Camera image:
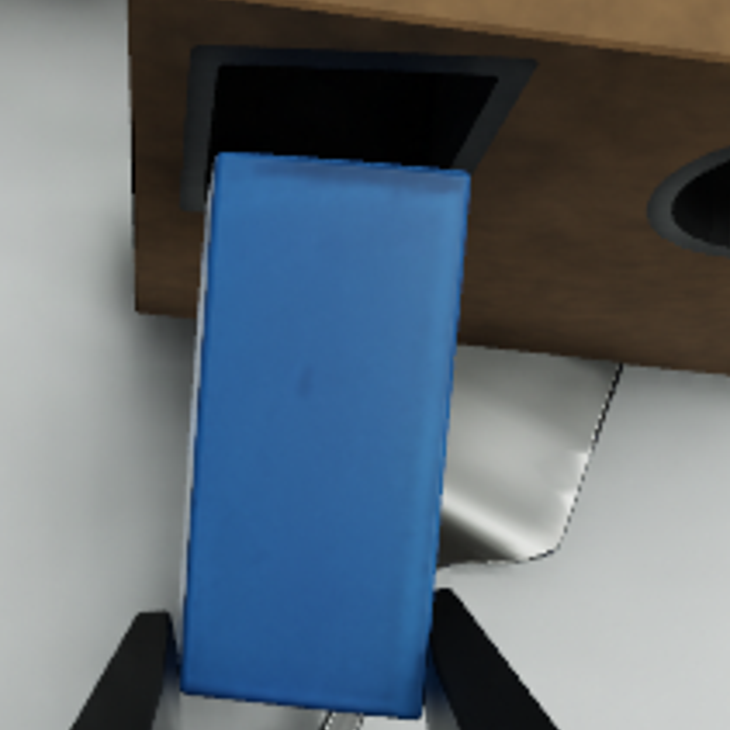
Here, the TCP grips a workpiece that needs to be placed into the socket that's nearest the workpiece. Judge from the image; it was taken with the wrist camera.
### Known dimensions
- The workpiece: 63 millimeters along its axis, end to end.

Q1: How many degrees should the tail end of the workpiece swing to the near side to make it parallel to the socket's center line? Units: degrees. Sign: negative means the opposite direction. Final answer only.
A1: 11
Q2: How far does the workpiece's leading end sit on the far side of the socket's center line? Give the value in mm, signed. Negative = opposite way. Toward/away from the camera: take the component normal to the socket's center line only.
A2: 2.9
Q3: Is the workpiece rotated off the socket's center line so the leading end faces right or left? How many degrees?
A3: 1° right
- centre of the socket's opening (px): (333, 146)
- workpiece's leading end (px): (324, 190)
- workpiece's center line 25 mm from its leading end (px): (307, 391)
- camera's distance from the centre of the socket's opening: 15.9 cm
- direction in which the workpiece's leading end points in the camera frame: [0.08, -0.99, -0.11]
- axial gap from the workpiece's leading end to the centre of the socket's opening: 4.4 mm
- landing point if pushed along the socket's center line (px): (326, 157)
